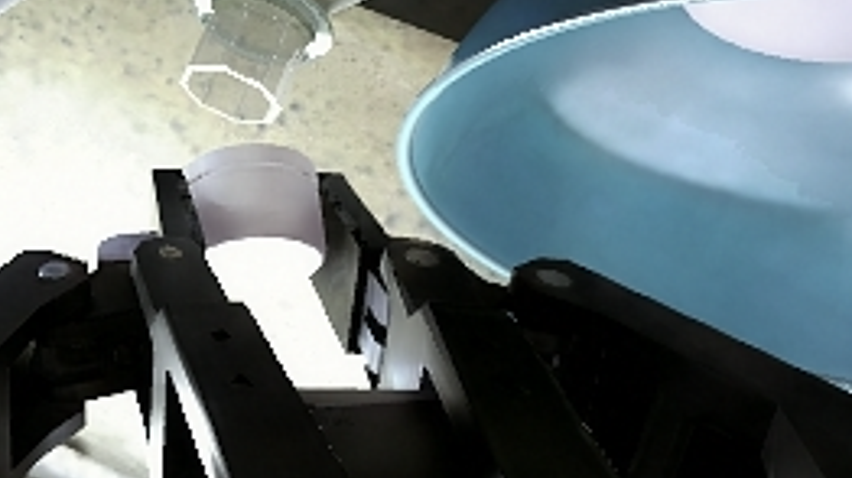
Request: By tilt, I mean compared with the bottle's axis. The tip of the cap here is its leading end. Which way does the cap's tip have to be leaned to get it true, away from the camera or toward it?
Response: Toward

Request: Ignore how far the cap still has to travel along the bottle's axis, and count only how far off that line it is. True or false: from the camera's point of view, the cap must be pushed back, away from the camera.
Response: False

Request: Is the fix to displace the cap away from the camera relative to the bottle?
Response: No

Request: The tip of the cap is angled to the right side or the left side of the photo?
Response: It is angled to the left side.

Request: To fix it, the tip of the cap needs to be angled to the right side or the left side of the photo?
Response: It needs to be angled to the right side.

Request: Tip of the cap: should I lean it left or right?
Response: Right.

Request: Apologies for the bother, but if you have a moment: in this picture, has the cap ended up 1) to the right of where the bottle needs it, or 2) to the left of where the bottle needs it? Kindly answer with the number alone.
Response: 1

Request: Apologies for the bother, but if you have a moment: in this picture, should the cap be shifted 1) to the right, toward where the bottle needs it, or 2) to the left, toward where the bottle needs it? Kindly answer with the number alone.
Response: 2
